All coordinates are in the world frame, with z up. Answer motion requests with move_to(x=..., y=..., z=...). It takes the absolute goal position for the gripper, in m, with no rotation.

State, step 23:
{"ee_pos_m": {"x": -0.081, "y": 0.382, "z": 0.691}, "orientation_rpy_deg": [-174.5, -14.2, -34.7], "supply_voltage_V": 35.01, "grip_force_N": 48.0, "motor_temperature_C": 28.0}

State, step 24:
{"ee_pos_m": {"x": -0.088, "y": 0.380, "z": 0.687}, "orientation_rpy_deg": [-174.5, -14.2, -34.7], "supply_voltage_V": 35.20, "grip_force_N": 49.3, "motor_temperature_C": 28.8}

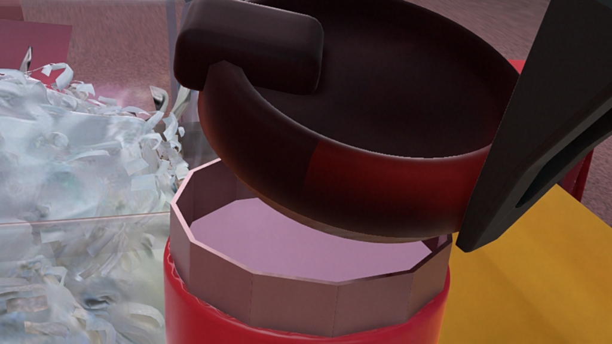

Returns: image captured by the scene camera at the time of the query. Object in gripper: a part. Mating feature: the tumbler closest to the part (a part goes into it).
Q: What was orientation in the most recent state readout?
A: [-174.5, -14.2, -34.7]
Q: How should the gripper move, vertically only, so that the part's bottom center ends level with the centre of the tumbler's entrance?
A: move_to(x=-0.088, y=0.380, z=0.670)
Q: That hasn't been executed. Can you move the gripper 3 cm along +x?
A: move_to(x=-0.058, y=0.380, z=0.687)
